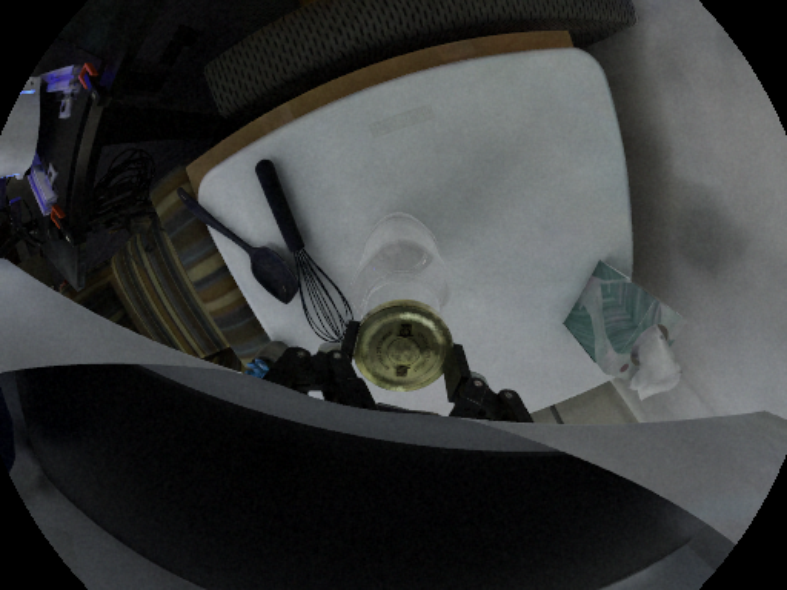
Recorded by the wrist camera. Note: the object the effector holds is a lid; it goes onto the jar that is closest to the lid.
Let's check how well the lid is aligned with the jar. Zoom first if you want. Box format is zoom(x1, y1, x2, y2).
zoom(340, 240, 520, 420)
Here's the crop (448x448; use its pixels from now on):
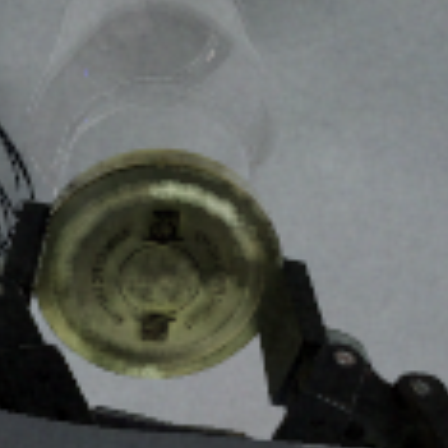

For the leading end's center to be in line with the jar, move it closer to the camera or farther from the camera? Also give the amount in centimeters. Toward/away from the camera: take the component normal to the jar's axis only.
0.9 cm closer

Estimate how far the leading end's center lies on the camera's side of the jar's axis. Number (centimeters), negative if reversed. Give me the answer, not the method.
-0.9

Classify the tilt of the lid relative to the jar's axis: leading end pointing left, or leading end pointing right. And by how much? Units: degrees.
1° left

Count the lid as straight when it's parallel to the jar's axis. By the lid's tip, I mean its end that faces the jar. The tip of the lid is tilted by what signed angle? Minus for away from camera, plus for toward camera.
-7°

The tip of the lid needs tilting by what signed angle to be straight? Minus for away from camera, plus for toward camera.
+7°
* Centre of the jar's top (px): (155, 192)
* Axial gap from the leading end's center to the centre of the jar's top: 2.2 cm
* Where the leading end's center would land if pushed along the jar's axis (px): (156, 217)
